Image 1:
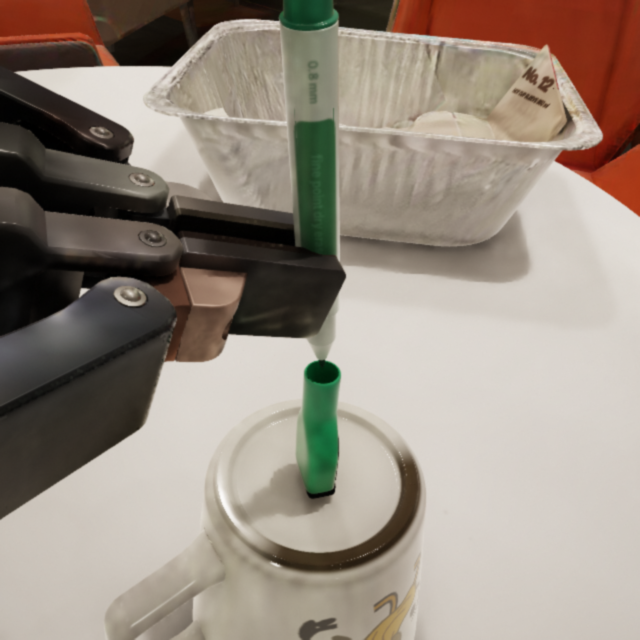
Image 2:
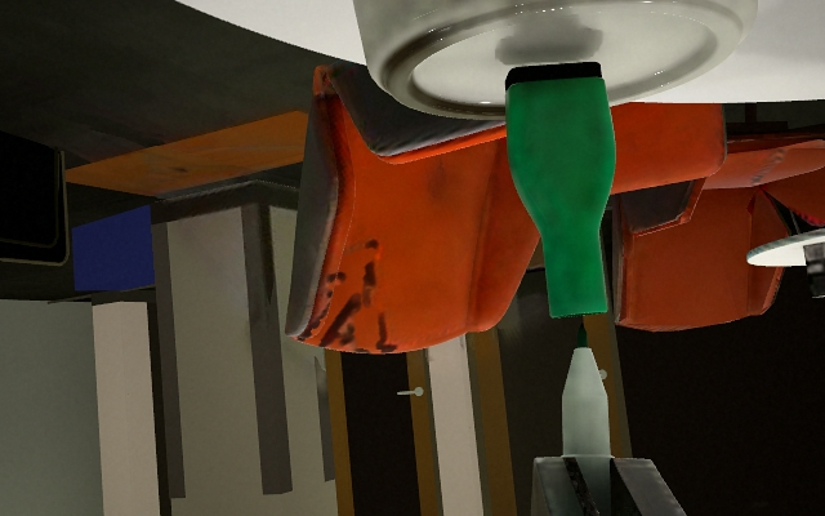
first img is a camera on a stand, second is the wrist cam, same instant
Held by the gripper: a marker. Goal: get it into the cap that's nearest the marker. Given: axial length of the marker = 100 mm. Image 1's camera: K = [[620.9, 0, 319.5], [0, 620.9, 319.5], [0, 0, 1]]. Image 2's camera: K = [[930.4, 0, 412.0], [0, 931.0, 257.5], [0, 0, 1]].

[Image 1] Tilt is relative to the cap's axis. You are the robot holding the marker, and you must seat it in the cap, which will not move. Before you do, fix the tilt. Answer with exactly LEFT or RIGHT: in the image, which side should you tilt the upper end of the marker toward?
RIGHT
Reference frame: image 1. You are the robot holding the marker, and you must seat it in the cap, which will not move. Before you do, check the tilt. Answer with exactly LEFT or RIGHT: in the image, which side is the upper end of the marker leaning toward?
LEFT
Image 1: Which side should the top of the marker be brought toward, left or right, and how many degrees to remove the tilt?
Right, 4°
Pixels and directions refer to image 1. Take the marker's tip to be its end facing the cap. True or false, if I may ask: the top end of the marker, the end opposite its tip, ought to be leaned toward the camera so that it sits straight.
False
